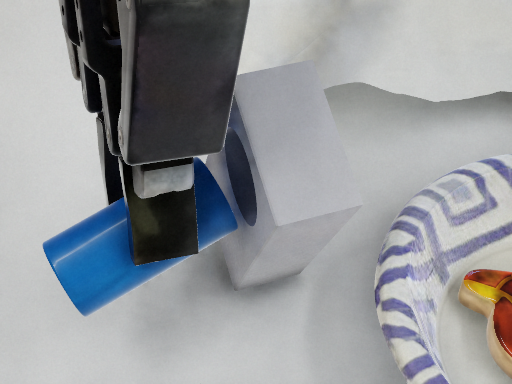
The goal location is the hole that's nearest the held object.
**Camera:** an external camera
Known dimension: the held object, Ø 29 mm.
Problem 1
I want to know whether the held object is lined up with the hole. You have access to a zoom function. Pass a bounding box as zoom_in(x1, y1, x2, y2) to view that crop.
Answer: zoom_in(40, 50, 330, 340)
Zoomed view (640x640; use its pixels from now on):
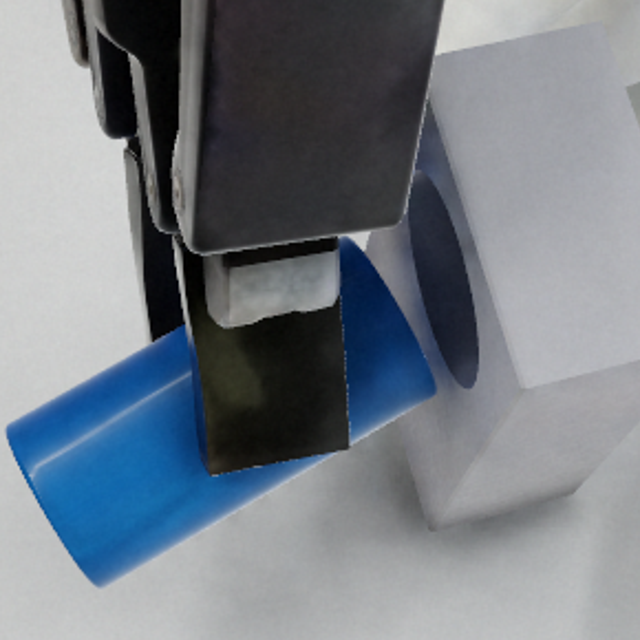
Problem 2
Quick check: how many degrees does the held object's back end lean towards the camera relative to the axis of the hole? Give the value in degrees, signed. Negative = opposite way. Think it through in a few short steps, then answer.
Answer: If it were straight, the held object would be seen about 79° from end-on
It's seen about 83° from end-on
Its back end leans 83 - 79 = 4° further from the camera, so its leading end points nearer to the camera
Answer: -4
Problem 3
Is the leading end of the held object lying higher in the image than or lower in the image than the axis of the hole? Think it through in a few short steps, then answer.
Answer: Leading end at (391, 314), hole at (441, 280)
Gap along the axis ≈ 5.9 mm
Pushed straight in, it lands at (427, 305)
Its miss has a component of 21.2 px toward the bottom of the picture
Scale that way ≈ 6.48 px/mm
Offset = 21.2 / 6.48 = 3.3 mm
Answer: Lower
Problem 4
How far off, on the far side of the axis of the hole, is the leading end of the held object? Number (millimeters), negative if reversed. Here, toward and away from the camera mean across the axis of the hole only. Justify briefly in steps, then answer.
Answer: Leading end at (391, 314), hole at (441, 280)
Gap along the axis ≈ 5.9 mm
Pushed straight in, it lands at (427, 305)
Its miss has a component of 19.8 px further from the camera
Scale that way ≈ 1.4 px/mm
Offset = 19.8 / 1.4 = 14.1 mm
Answer: +14.1
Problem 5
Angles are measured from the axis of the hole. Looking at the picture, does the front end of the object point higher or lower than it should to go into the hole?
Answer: higher
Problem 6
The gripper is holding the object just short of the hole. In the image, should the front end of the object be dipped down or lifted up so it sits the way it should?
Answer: down
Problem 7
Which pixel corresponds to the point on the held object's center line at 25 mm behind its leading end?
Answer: (252, 393)
